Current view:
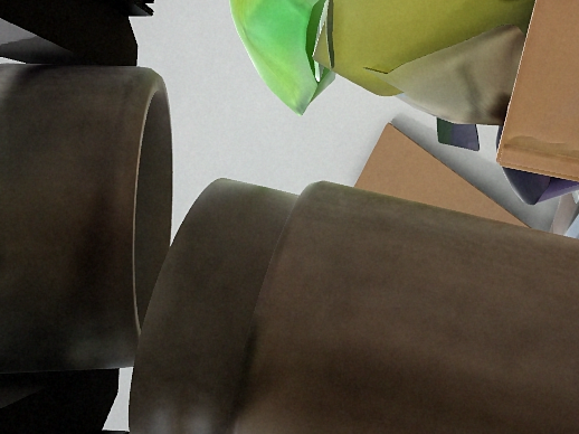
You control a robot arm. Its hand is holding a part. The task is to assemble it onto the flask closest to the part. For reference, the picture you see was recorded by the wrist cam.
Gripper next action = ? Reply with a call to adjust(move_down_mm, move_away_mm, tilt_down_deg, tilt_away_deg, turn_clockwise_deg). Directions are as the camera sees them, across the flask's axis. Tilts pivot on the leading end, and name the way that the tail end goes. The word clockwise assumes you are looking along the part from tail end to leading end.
adjust(17.5, -6.5, -14, 11, 0)

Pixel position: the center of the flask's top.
(189, 311)

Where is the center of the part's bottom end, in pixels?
(155, 213)

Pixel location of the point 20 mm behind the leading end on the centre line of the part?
(54, 213)

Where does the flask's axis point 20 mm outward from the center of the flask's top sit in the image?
(93, 288)

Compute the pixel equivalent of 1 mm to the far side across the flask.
1.4

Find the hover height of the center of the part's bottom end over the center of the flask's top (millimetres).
15

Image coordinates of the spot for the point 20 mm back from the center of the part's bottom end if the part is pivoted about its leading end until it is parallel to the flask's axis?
(65, 192)

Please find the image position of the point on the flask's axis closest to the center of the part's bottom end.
(118, 294)

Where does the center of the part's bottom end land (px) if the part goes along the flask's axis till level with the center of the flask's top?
(222, 228)
